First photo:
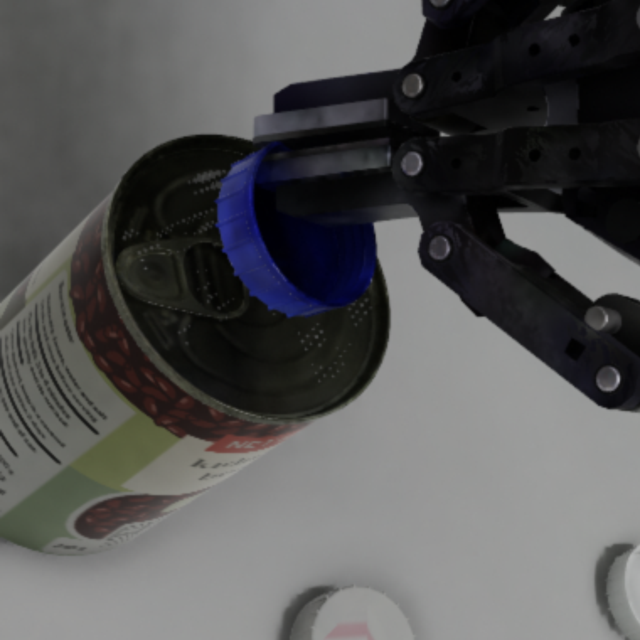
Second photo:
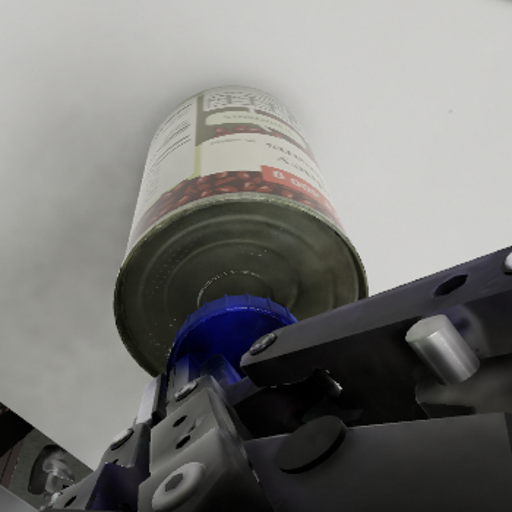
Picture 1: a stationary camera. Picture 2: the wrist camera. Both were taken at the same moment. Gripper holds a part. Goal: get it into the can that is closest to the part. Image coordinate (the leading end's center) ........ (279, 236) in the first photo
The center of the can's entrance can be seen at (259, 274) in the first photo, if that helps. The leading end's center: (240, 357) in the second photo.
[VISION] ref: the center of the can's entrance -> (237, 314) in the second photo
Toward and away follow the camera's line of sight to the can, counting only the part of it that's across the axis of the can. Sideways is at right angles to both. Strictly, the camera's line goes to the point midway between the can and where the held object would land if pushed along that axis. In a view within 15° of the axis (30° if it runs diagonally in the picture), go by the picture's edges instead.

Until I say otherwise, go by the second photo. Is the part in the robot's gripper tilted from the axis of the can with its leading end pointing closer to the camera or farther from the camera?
farther
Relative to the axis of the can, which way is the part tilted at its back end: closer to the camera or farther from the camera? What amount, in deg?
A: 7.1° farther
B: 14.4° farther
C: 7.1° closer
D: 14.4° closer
D
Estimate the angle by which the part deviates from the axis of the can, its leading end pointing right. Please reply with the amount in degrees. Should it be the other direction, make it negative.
0.0
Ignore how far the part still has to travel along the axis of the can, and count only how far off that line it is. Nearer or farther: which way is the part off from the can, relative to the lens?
Farther
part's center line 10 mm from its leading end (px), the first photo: (311, 224)
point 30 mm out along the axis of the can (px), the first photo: (328, 218)
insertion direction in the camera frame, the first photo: [-0.69, 0.37, 0.62]
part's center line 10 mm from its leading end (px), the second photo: (241, 374)
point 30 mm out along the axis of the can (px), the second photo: (242, 383)
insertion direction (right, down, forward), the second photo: [0.08, -0.63, 0.77]
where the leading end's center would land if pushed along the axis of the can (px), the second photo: (237, 324)
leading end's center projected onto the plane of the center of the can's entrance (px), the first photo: (245, 264)
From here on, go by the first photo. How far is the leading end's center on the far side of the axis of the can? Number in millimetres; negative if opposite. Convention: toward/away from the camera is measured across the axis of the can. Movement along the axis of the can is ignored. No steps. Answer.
-1.3
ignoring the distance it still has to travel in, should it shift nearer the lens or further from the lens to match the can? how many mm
further from the lens, 1.3 mm
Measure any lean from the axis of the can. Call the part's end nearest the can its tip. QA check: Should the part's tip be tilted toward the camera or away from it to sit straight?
The tip should be tilted 5.6° away from the camera.
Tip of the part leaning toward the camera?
Yes
